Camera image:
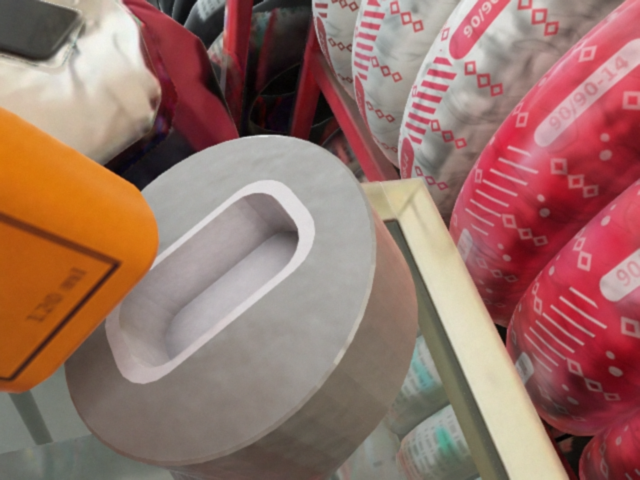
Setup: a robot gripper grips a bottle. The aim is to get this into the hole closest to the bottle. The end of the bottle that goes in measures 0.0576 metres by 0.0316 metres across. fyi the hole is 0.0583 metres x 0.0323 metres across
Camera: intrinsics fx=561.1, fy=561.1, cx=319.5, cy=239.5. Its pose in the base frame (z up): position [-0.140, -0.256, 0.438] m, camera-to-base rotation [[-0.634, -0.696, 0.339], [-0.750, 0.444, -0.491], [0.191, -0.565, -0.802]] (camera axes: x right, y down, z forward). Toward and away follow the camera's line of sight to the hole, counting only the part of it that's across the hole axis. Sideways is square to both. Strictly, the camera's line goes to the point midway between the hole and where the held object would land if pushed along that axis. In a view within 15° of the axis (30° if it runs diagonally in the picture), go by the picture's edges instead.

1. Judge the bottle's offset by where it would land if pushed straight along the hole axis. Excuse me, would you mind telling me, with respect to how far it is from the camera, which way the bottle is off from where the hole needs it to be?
Too far from the camera
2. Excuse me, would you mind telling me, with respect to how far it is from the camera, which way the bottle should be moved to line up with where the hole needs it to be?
Nearer the camera
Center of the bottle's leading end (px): (82, 289)
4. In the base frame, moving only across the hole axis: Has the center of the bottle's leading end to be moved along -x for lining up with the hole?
Yes
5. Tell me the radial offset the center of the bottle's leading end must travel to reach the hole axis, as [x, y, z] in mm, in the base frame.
[-2.4, -19.4, 11.8]
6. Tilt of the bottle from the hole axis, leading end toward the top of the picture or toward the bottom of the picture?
Up
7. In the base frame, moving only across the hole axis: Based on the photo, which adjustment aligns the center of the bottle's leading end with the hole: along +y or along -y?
-y
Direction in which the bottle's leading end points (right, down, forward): [0.48, 0.35, 0.80]
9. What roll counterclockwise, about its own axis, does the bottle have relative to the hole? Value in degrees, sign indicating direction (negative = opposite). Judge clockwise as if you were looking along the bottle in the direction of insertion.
1
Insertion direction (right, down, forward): [0.40, 0.49, 0.78]
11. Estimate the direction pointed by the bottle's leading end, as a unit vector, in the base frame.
[-0.28, -0.60, -0.75]
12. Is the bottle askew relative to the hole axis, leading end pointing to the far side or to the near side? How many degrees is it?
0°
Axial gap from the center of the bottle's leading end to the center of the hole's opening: 22.7 mm
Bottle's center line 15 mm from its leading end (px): (29, 271)
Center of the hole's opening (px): (205, 275)
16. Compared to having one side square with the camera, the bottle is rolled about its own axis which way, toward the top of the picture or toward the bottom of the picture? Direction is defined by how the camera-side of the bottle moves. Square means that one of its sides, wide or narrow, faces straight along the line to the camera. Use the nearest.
Down
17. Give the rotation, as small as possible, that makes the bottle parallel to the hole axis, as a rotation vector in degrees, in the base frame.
[9, 1, -4]
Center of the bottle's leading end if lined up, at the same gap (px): (154, 235)
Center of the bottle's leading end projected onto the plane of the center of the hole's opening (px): (141, 323)
